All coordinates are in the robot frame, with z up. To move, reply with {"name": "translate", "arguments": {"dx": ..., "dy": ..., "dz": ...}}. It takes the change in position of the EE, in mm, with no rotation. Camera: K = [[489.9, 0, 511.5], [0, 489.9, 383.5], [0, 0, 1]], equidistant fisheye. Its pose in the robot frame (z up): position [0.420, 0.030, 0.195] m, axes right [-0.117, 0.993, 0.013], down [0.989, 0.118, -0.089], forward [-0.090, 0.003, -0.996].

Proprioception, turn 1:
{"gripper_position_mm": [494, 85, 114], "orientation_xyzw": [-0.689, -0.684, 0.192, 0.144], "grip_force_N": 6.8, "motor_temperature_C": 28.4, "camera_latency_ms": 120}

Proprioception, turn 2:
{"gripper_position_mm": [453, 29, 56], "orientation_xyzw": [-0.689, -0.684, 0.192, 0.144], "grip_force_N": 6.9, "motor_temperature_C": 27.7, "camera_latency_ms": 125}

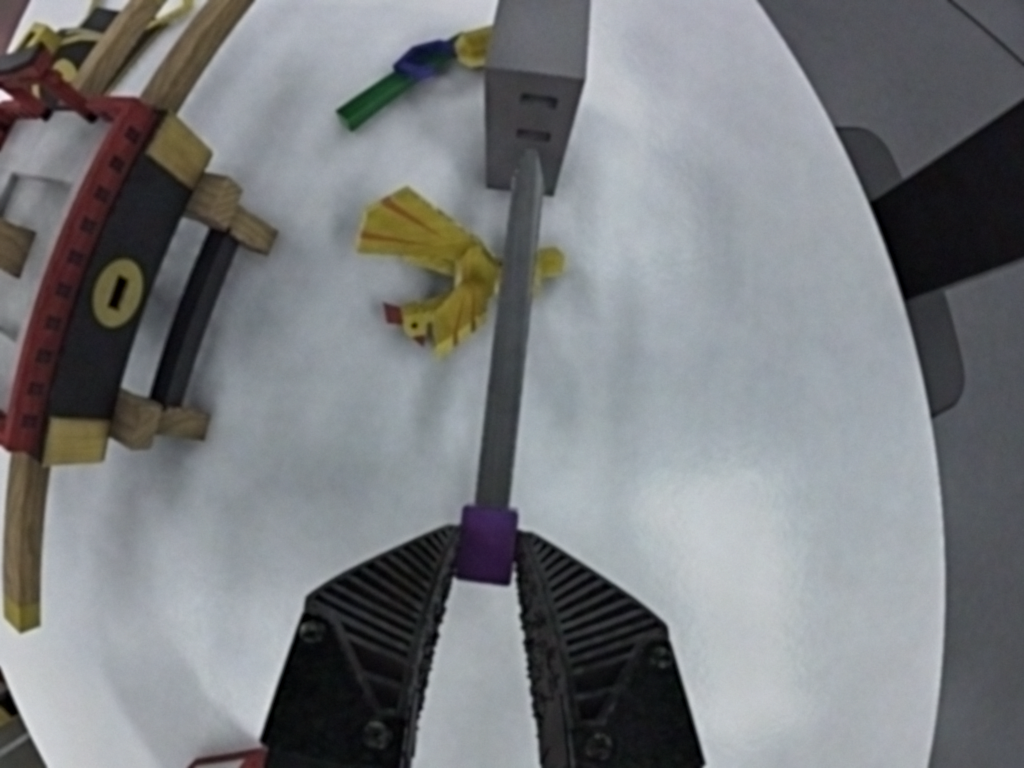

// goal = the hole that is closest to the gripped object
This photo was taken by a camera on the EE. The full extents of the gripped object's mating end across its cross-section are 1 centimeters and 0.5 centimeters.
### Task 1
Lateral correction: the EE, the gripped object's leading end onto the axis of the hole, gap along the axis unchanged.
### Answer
{"name": "translate", "arguments": {"dx": 0, "dy": 0, "dz": 4}}

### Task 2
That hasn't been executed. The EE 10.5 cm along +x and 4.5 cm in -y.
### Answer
{"name": "translate", "arguments": {"dx": 105, "dy": -45, "dz": 0}}
